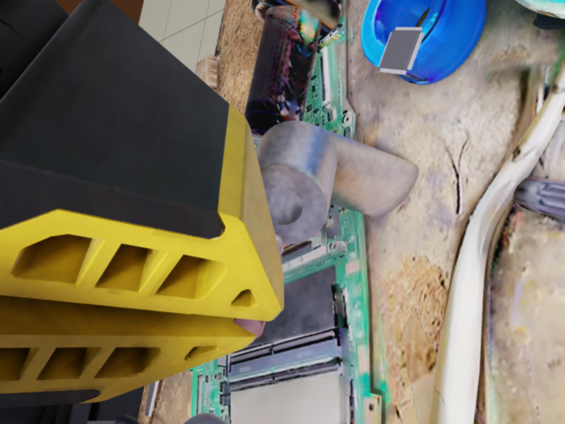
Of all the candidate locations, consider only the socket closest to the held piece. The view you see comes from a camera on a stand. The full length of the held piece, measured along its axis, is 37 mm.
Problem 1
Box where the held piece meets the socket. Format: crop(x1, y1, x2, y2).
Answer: crop(220, 170, 330, 280)
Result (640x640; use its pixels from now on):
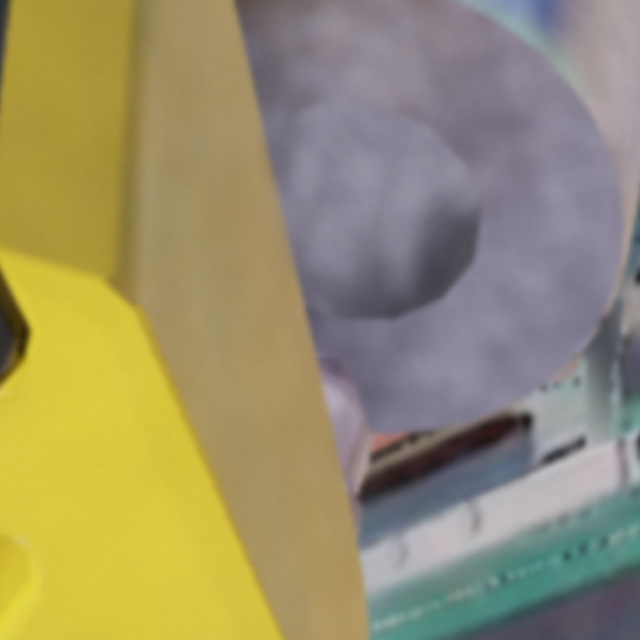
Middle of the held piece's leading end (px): [328, 369]
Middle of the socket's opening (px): [356, 213]
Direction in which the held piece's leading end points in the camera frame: [0.16, -0.51, 0.84]
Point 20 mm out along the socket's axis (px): [275, 463]
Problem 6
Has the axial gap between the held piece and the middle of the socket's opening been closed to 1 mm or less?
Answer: No
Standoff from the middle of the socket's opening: 7 mm
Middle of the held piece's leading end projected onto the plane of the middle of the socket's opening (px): [353, 289]
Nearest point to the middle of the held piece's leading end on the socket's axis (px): [330, 292]
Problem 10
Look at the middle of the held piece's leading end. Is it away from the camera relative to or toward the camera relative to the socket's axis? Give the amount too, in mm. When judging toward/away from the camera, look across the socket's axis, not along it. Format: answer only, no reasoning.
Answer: Away, 4 mm
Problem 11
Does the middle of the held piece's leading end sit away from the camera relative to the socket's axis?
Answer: Yes
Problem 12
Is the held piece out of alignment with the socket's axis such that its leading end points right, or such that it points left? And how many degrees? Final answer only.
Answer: 0 degrees
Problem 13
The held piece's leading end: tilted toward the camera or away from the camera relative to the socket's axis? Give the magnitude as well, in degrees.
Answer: Away, 1 degree
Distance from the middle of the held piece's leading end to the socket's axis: 4 mm
